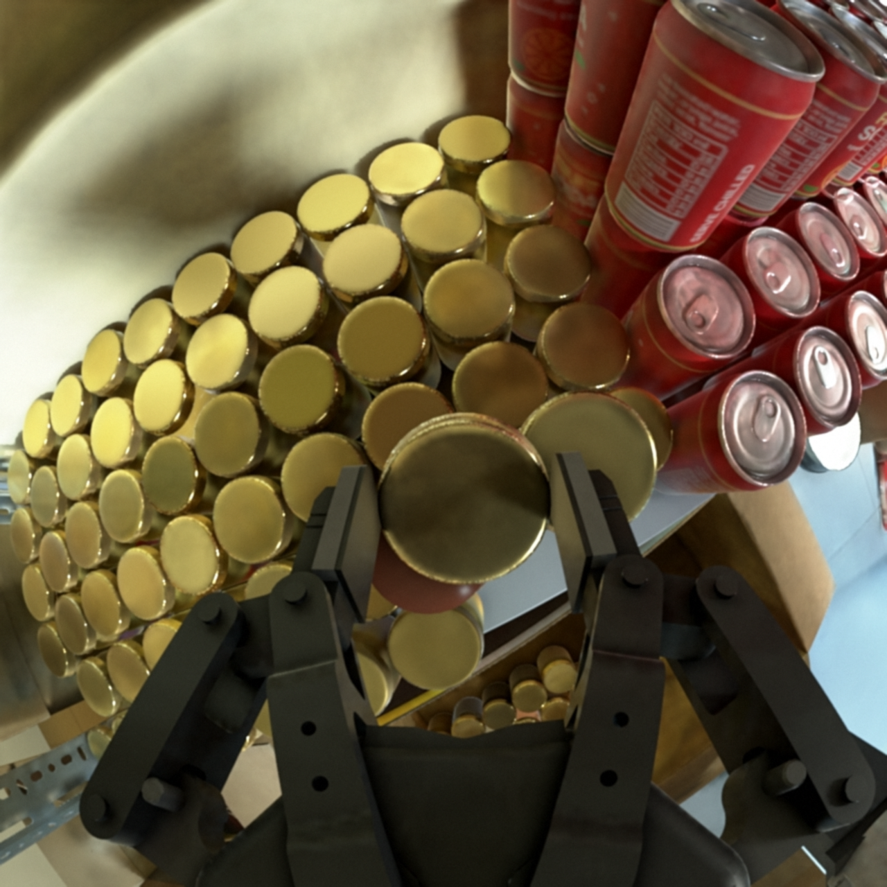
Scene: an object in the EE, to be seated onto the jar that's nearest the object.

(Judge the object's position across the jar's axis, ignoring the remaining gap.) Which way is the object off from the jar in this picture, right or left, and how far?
Right, 13.6 mm

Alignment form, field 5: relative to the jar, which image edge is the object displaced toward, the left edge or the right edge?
Right edge

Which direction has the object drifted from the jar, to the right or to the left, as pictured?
It has drifted to the right.

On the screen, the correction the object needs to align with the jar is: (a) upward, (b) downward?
(b) downward

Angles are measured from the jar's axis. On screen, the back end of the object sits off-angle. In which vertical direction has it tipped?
Down

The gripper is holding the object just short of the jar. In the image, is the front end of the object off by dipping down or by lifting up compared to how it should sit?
up
